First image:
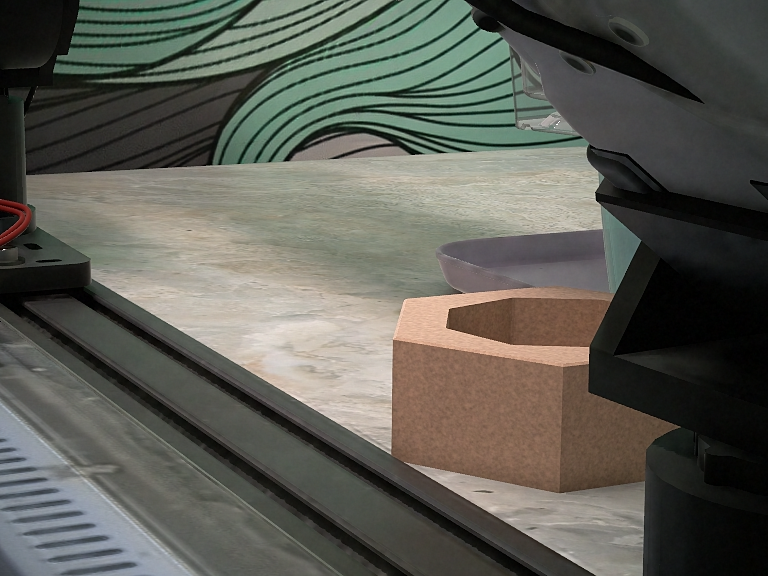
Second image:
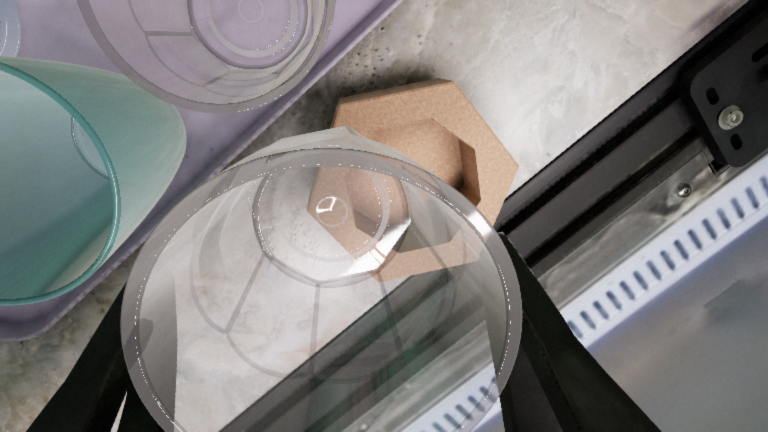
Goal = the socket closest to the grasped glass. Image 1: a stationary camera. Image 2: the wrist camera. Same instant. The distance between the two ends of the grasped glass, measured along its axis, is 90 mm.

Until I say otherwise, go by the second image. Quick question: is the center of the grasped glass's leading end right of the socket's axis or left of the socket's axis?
Left
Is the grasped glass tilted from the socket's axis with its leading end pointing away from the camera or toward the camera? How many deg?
Toward, 1°
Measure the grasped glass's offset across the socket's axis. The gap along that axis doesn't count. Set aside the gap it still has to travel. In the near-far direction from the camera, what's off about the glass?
It's too near the camera.
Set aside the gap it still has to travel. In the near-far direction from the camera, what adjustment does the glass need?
Move it farther from the camera.
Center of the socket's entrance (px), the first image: (559, 321)
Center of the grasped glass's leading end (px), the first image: (612, 126)
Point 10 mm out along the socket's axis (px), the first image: (560, 289)
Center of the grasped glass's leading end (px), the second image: (331, 208)
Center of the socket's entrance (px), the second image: (414, 188)
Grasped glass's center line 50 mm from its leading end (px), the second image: (332, 262)
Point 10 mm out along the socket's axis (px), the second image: (417, 193)
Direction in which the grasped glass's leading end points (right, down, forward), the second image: [-0.11, -0.33, 0.94]
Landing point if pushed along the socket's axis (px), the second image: (332, 174)
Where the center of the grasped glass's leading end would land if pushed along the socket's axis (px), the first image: (606, 296)
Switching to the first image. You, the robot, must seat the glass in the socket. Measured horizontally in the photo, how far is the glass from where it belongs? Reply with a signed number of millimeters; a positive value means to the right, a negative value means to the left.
+14.5 mm
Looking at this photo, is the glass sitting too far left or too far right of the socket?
It's sitting too far right.
